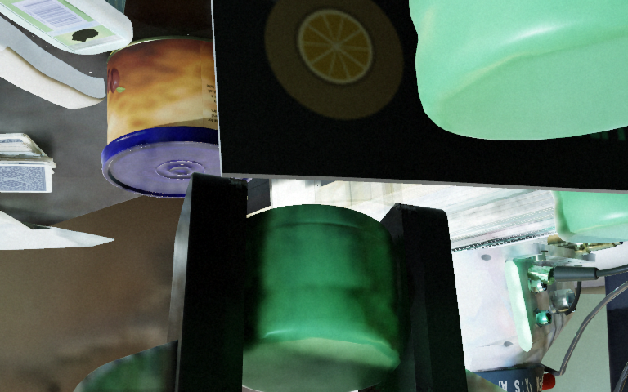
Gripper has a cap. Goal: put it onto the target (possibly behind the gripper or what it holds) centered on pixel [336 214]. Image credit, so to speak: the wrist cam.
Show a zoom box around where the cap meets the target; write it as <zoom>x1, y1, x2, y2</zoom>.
<zoom>190, 82, 500, 392</zoom>
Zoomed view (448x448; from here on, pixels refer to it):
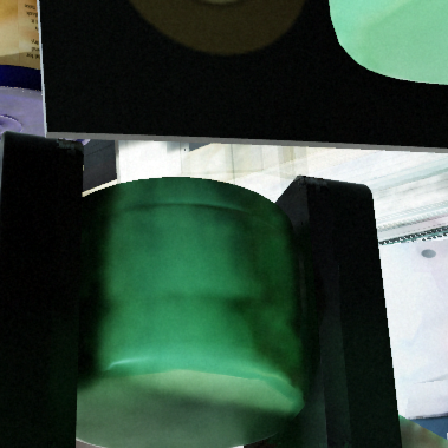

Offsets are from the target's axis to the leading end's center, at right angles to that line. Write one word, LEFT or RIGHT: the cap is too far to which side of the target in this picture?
LEFT

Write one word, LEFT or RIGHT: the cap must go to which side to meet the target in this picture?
RIGHT

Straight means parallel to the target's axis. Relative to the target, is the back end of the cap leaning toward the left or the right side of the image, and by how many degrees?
Toward the left side, 2 degrees

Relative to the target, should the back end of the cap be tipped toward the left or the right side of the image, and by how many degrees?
Toward the right side, 2 degrees

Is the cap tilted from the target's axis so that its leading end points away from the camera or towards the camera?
Away

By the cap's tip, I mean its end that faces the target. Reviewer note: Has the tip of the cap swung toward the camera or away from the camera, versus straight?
The tip has swung 20° away from the camera.

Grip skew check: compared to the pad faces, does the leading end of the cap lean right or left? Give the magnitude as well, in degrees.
Right, 1°

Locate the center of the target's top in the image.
(211, 191)

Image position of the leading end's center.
(171, 240)

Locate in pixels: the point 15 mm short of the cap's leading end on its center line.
(174, 379)

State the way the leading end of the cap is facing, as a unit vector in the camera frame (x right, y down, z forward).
[-0.02, -0.84, 0.55]

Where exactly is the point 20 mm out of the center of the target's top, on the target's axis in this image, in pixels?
(227, 388)

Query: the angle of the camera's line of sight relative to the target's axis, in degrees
78°

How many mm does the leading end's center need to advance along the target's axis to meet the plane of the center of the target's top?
4.8 mm

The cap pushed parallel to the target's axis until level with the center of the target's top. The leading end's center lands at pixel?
(168, 194)
